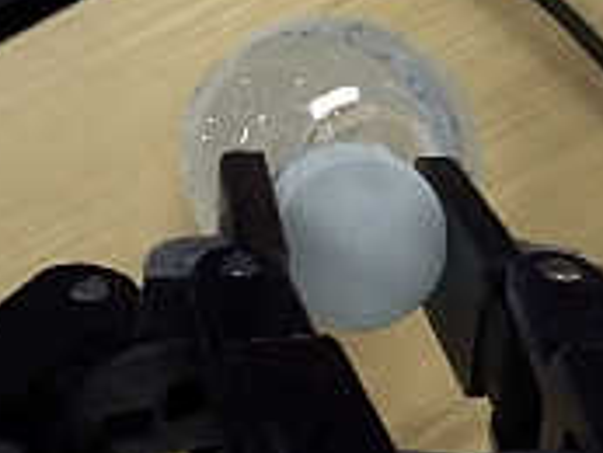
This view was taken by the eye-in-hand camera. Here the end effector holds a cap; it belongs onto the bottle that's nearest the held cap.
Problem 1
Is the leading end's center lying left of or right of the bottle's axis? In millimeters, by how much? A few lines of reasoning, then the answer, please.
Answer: Leading end at x=344, y=226, bottle at x=378, y=174
Gap along the axis ≈ 8.3 mm
Pushed straight on, it lands at x=335, y=220
Its miss has a component of 44.0 px left
Scale that way ≈ 5.85 px/mm
Offset = 44.0 / 5.85 = 7.5 mm
Answer: left, 7.5 mm
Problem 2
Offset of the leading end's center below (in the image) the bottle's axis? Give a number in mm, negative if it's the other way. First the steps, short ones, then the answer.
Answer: Leading end at x=344, y=226, bottle at x=378, y=174
Gap along the axis ≈ 8.3 mm
Pushed straight on, it lands at x=335, y=220
Its miss has a component of 46.5 px down in the image
Scale that way ≈ 5.94 px/mm
Offset = 46.5 / 5.94 = 7.8 mm
Answer: 7.8
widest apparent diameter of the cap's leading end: 178 px
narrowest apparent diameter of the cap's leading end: 175 px
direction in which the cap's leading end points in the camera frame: [-0.04, 0.00, 1.00]
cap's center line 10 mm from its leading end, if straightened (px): x=356, y=234
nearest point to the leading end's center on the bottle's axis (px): x=389, y=177
